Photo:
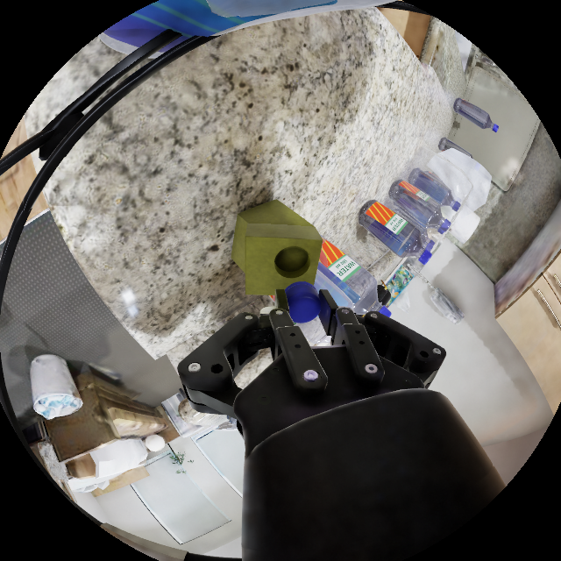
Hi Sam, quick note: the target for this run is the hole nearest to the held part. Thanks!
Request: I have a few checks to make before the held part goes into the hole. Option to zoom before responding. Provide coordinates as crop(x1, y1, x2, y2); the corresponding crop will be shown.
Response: crop(240, 240, 340, 340)
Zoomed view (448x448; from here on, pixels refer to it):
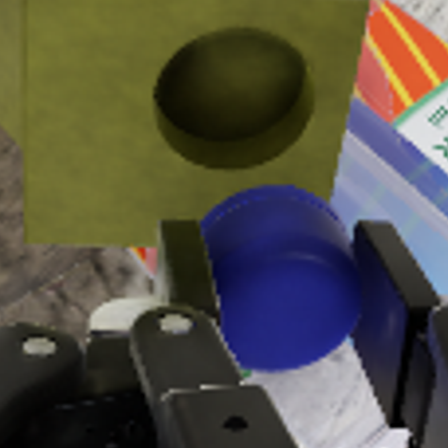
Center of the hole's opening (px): [234, 102]
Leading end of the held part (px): [268, 254]
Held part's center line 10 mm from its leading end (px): [275, 287]
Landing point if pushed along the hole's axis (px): [250, 175]
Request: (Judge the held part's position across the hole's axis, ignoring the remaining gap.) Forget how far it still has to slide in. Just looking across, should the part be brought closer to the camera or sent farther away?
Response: closer
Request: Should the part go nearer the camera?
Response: Yes
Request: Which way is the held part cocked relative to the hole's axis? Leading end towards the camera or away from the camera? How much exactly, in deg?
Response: 4° away
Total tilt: 4°
